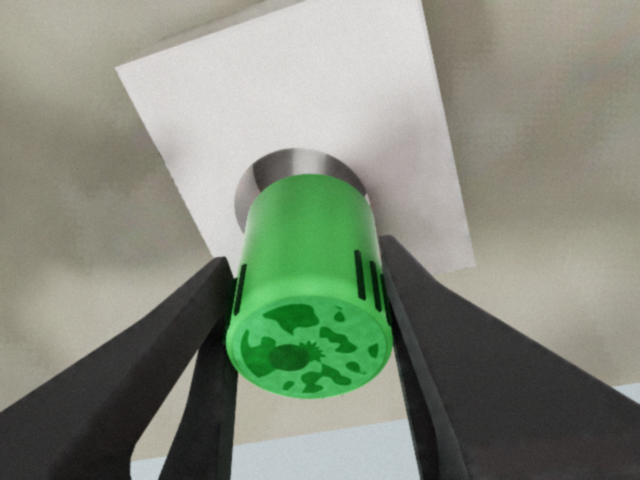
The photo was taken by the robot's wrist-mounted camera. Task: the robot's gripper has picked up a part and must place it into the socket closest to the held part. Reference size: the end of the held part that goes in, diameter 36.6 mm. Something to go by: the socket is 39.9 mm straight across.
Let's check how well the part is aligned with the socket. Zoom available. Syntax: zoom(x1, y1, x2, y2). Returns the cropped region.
zoom(220, 30, 590, 400)
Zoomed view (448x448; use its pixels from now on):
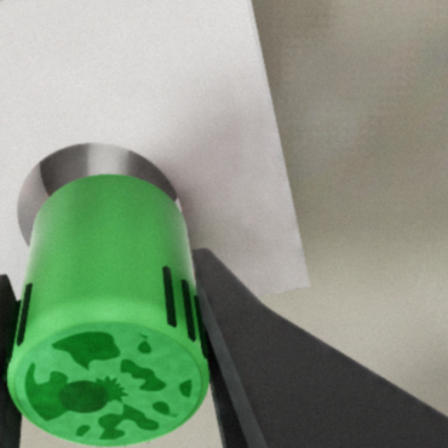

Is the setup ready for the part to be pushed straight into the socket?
Not yet. Tilt the part's back end 7° left and 4° to the near side, pivoting on its leading end. Shift the part 3.6 mm left and 2.0 mm to the near side. Then guide it straight in.

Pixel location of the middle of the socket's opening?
[98, 220]

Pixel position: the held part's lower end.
[109, 239]

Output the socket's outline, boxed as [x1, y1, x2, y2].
[17, 142, 182, 287]

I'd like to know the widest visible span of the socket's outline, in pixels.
166 px

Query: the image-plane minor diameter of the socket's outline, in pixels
142 px

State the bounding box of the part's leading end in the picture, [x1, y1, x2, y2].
[32, 173, 186, 297]

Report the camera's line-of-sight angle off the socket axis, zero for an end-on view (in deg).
31°

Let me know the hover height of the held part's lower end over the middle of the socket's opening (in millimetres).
4.2 mm

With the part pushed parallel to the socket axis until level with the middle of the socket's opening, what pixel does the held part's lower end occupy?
[111, 230]
